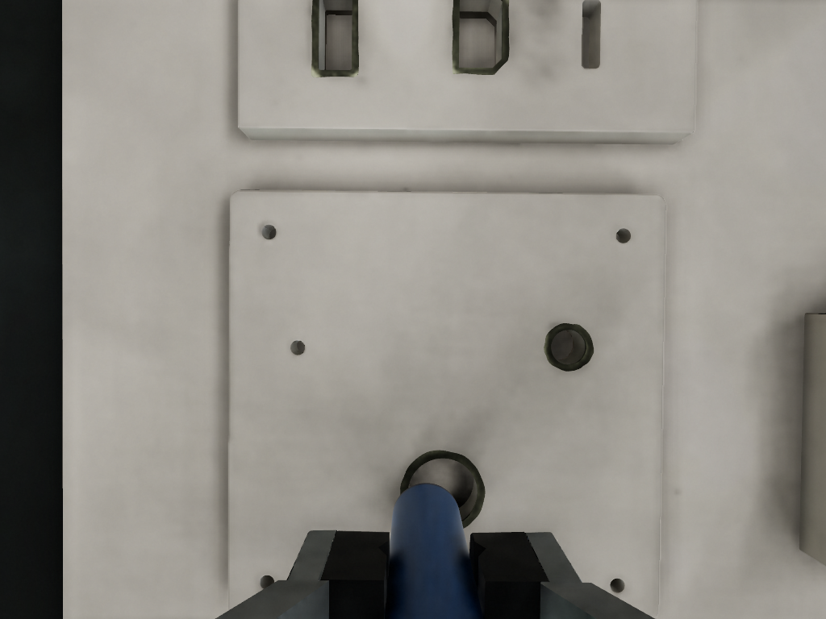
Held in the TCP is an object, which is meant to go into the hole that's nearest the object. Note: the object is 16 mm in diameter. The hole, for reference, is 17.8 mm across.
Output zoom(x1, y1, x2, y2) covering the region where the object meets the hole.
zoom(280, 349, 550, 619)
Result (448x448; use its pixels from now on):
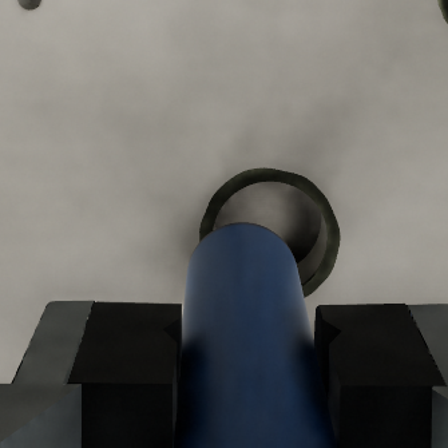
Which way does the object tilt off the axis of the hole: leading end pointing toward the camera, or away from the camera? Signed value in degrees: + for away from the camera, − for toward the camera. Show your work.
If it were straight, the object would be seen about 25° from end-on
It's seen about 25° from end-on
Its rear end leans 25 - 25 = 0°
Answer: 0
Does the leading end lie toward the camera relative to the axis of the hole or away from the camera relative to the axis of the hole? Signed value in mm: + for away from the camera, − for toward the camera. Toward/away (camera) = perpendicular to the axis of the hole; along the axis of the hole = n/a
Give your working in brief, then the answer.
Leading end at (242, 276), hole at (270, 239)
Gap along the axis ≈ 7.9 mm
Pushed straight in, it lands at (240, 252)
Its miss has a component of 9.7 px away from the camera
Scale that way ≈ 6.43 px/mm
Offset = 9.7 / 6.43 = 1.5 mm
Answer: 1.5
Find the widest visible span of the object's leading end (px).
111
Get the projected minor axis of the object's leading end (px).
110
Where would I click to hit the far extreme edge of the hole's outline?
(276, 296)
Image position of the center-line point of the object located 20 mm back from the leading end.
(247, 354)
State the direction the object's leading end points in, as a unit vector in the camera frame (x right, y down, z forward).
[0.00, -0.01, 1.00]
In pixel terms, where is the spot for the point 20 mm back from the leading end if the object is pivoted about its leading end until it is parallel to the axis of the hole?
(247, 356)
